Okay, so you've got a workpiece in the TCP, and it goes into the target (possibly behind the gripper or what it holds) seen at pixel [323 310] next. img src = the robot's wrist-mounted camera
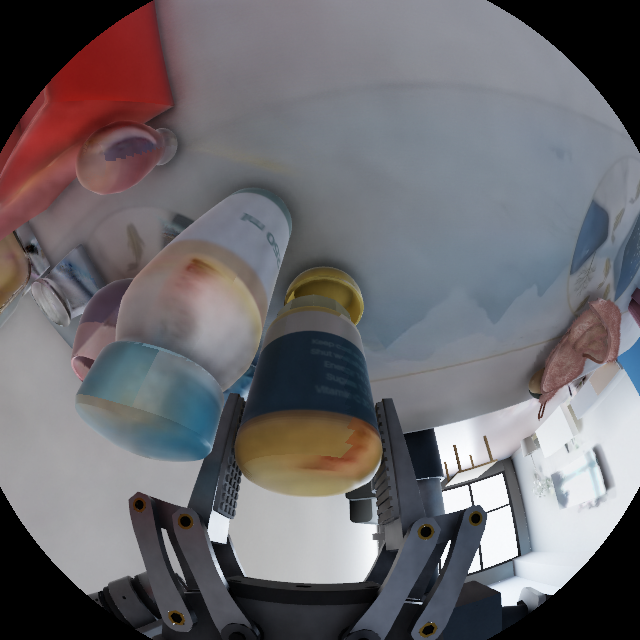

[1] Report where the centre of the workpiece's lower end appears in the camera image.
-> [313, 328]
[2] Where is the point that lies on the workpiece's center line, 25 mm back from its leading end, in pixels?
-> [312, 351]
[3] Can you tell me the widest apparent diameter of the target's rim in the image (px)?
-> 73
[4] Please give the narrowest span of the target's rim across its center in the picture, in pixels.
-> 57
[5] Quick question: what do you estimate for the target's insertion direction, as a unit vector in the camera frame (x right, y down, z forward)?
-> [0.01, -0.66, 0.75]
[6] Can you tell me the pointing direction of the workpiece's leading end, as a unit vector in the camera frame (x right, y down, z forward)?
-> [0.01, -0.56, 0.83]
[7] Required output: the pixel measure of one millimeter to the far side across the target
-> 1.0
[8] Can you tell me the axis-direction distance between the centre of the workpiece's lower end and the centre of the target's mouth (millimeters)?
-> 18.9
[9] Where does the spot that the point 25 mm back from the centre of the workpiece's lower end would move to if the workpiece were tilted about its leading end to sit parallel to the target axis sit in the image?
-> [312, 355]
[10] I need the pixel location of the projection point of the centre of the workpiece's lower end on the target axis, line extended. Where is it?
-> [323, 327]
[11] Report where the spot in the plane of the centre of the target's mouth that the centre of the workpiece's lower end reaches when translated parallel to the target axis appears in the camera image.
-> [314, 311]
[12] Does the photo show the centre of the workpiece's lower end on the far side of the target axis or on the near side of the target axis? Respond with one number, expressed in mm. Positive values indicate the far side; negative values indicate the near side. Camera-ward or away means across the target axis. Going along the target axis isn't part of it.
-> 0.4
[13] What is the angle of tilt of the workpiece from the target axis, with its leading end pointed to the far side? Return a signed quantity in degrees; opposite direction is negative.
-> 7
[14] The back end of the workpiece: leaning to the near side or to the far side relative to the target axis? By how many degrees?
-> 7° to the near side
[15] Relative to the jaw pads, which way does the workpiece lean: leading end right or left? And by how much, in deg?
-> 0°
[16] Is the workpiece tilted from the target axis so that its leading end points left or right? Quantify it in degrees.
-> 0°
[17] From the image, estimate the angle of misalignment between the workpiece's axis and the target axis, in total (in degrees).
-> 7
